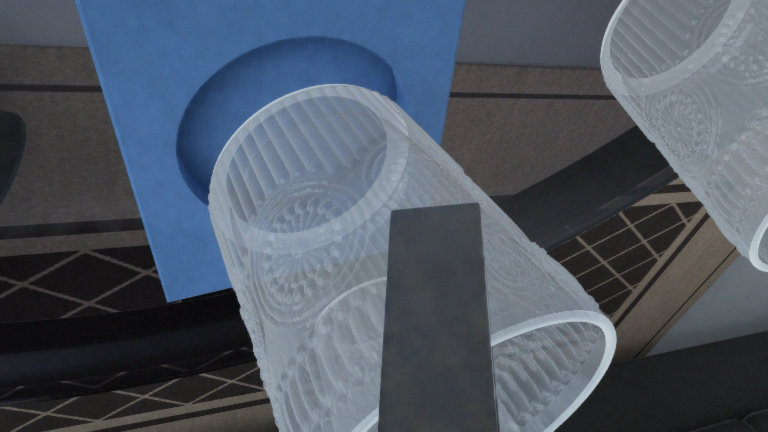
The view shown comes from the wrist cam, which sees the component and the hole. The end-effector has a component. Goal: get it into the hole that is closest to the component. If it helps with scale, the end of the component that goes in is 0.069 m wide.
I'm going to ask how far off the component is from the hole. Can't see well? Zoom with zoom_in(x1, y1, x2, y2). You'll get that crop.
zoom_in(110, 0, 520, 410)
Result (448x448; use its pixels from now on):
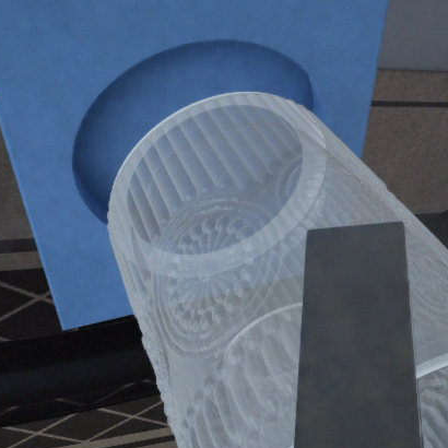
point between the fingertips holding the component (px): [362, 270]
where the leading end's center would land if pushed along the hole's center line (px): [213, 171]
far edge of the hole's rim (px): [237, 232]
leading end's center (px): [218, 185]
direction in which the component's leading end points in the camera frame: [-0.45, -0.66, 0.61]

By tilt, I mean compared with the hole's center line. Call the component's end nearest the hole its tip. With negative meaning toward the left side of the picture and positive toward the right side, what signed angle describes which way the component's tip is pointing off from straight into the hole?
-7°
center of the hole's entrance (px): [206, 154]
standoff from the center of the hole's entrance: 6 mm
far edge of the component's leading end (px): [245, 249]
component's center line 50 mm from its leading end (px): [295, 309]

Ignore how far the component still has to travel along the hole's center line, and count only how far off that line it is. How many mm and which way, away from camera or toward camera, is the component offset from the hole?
7 mm away from the camera.

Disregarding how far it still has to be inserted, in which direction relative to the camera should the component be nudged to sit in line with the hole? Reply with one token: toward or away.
toward
